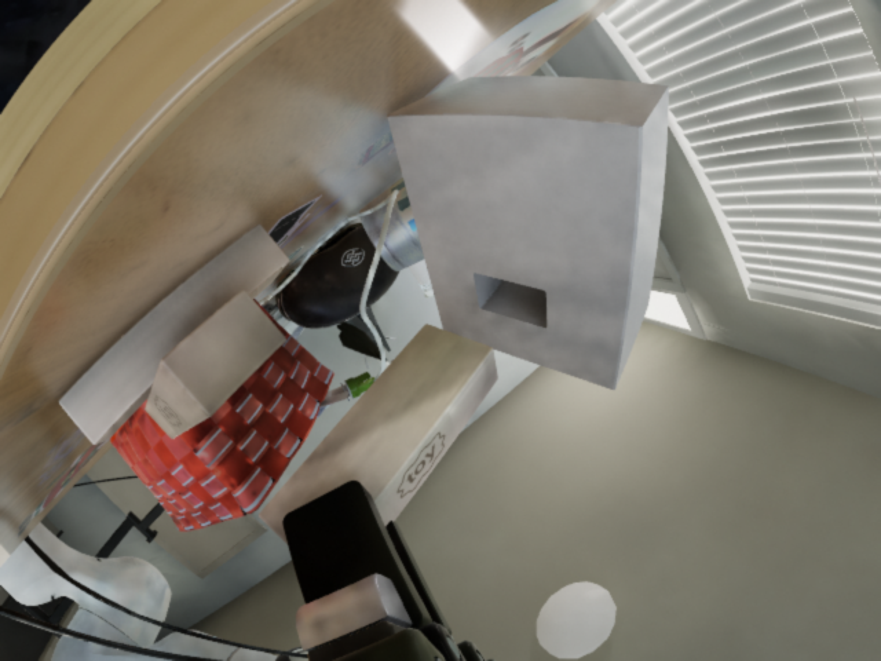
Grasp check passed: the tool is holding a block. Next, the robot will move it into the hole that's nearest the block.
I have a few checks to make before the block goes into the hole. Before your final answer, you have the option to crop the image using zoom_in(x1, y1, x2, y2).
zoom_in(270, 180, 610, 520)
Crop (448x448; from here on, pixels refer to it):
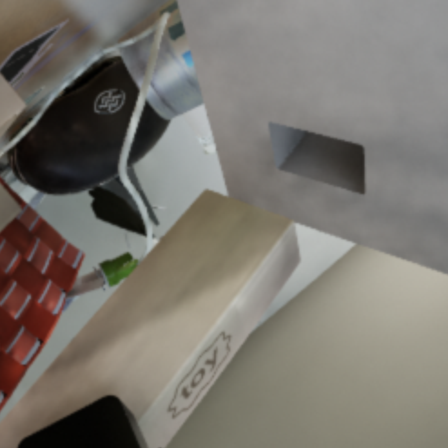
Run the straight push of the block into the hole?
No. Shift the block 2.4 mm right and 9.0 mm to the near side. Then push it straight in.
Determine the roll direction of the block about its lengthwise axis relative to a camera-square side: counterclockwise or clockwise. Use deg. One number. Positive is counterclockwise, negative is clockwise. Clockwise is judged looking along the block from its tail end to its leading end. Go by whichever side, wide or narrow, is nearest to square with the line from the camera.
32.5
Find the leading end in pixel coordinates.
(253, 223)
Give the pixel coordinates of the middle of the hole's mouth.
(316, 158)
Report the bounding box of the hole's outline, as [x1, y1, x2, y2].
[267, 121, 365, 195]
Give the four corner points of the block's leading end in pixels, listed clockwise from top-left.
(205, 186), (295, 219), (302, 261), (218, 227)
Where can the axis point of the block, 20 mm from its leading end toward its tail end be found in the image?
(203, 286)
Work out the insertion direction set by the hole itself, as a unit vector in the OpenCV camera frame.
[0.55, -0.65, 0.52]
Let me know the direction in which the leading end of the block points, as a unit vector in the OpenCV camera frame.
[0.56, -0.66, 0.50]
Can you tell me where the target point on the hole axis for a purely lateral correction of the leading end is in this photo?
(275, 213)
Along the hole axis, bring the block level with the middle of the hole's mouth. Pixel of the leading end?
(295, 170)
